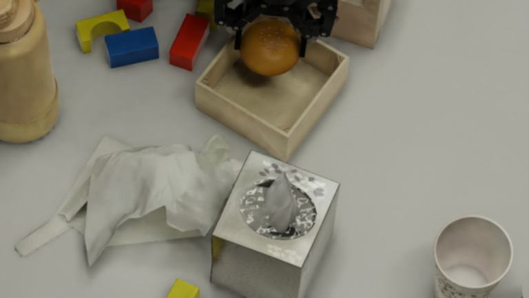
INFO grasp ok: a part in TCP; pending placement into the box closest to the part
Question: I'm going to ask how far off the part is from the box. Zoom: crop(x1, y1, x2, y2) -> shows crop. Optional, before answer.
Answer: crop(160, 0, 440, 280)
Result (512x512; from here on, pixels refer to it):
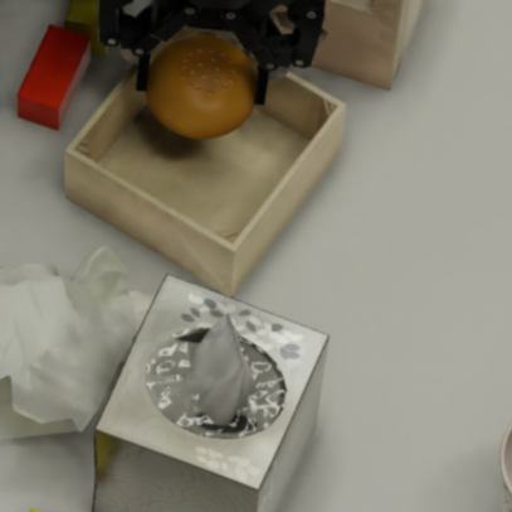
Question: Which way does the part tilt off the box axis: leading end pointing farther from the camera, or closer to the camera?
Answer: Farther
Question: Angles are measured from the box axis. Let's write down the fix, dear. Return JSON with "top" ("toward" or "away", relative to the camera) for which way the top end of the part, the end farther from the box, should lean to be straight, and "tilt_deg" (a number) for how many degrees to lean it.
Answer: {"top": "away", "tilt_deg": 3}
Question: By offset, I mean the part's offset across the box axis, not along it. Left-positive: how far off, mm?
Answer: 5 mm
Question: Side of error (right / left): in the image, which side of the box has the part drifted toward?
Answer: Left
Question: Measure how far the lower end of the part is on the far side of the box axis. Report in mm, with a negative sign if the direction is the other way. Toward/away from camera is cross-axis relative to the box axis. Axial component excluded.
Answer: 24
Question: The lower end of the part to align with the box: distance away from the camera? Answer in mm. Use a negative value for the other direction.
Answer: -24
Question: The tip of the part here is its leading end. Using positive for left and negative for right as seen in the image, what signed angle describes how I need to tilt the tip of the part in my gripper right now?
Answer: -3°
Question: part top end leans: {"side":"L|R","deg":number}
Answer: {"side":"R","deg":3}
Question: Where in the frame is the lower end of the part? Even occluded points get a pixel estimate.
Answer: (201, 88)
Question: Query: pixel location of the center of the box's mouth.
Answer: (207, 127)
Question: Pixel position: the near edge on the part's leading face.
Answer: (198, 139)
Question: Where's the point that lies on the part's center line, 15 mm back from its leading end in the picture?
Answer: (202, 77)
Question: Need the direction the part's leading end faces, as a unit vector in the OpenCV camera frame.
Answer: [-0.06, 0.42, 0.90]
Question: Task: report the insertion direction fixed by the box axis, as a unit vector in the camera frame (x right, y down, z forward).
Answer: [-0.02, 0.47, 0.88]
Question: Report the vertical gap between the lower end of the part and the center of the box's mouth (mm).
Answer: 8
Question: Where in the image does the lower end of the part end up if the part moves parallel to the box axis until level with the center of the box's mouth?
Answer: (200, 94)
